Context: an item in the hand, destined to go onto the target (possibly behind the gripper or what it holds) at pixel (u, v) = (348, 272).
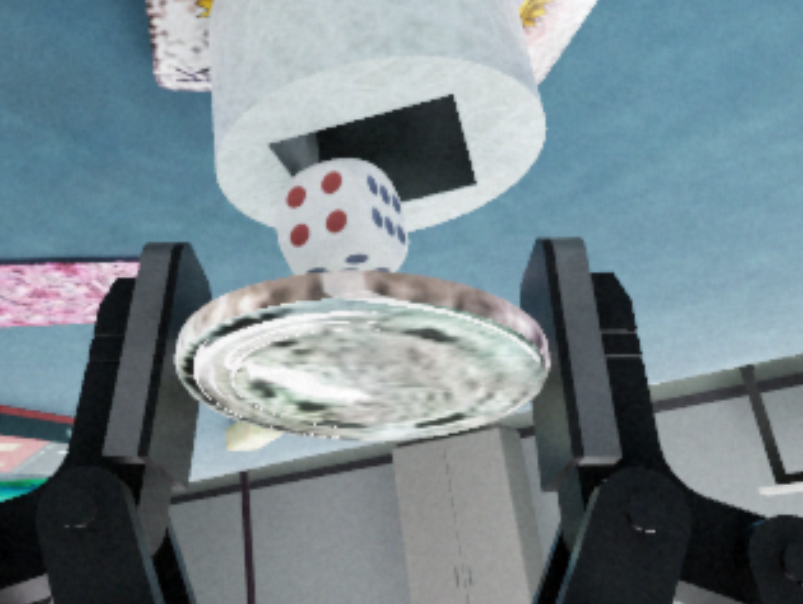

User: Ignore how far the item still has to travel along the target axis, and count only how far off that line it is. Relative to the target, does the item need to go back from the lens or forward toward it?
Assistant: Forward toward the lens, 2.6 mm.
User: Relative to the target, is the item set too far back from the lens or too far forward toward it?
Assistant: Too far back from the lens, 2.6 mm.
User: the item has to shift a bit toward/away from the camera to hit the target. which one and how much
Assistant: toward, 2.6 mm
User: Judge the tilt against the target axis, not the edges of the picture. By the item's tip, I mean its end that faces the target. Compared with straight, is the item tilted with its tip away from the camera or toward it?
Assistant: It's tilted with its tip away from the camera.
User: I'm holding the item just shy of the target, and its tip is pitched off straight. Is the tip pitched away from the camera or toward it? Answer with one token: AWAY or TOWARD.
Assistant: AWAY
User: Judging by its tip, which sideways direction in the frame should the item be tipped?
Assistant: Left
